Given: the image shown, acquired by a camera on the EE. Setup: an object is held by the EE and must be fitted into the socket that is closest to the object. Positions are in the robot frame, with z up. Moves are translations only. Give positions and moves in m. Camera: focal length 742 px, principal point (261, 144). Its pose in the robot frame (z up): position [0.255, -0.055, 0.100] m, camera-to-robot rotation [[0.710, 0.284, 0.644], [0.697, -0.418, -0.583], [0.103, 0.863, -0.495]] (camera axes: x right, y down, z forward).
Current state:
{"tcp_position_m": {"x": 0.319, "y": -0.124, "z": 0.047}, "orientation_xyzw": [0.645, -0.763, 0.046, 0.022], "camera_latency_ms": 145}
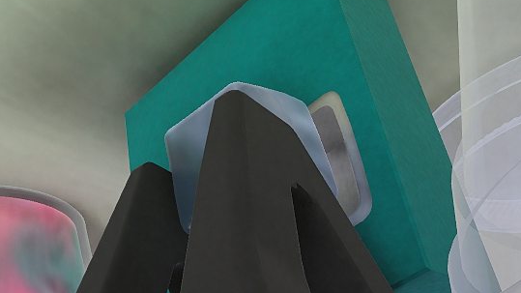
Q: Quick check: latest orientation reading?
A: [0.645, -0.763, 0.046, 0.022]
